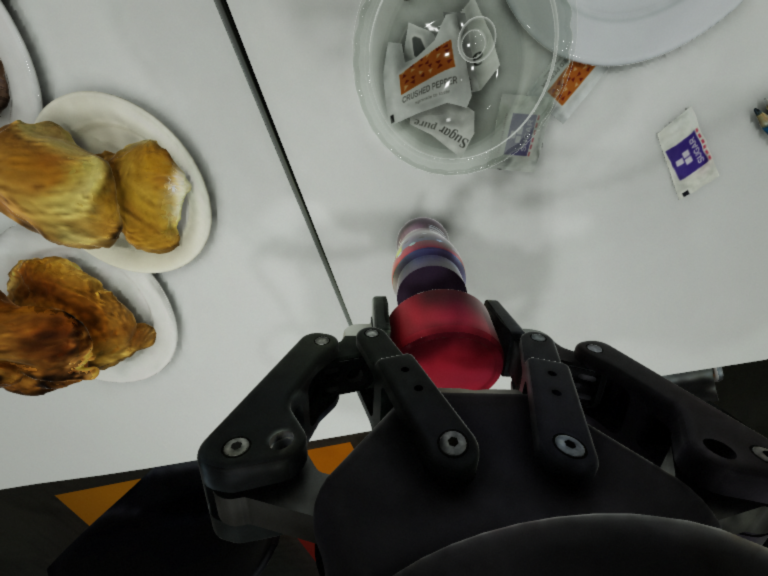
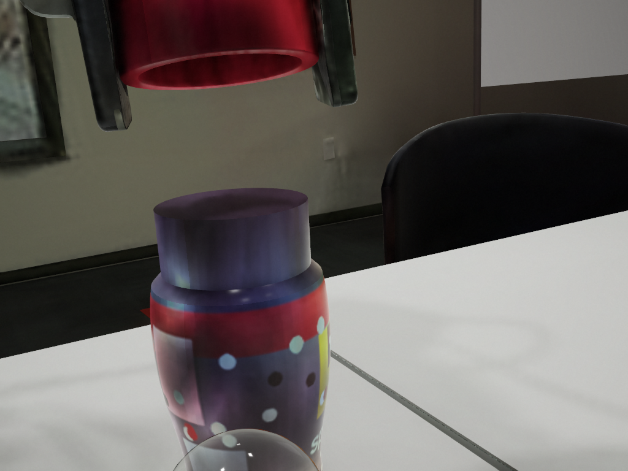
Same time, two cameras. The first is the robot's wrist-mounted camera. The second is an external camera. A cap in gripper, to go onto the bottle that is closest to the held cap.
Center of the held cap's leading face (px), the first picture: (437, 329)
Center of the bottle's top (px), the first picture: (431, 297)
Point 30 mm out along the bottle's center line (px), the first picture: (436, 324)
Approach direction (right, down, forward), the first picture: [0.05, -0.43, 0.90]
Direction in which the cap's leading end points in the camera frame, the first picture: [0.01, -0.59, 0.80]
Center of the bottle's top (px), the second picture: (231, 202)
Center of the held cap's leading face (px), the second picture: (221, 72)
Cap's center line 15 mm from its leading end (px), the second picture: (213, 13)
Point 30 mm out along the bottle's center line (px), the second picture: (222, 90)
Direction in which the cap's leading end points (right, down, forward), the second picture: [0.13, 0.99, 0.08]
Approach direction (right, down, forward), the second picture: [0.05, 0.97, 0.25]
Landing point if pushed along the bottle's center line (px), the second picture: (232, 202)
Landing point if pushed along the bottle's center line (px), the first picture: (431, 297)

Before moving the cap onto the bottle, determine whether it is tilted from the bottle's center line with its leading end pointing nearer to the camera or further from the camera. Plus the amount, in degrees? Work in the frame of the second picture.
Nearer, 10 degrees

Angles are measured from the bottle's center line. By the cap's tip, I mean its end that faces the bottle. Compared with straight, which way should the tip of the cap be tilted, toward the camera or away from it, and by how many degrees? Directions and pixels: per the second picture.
Away from the camera, 10°

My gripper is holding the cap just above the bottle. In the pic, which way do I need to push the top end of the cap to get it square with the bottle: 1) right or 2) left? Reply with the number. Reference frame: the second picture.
1

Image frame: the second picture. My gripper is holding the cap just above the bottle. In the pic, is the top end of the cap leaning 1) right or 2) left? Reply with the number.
2
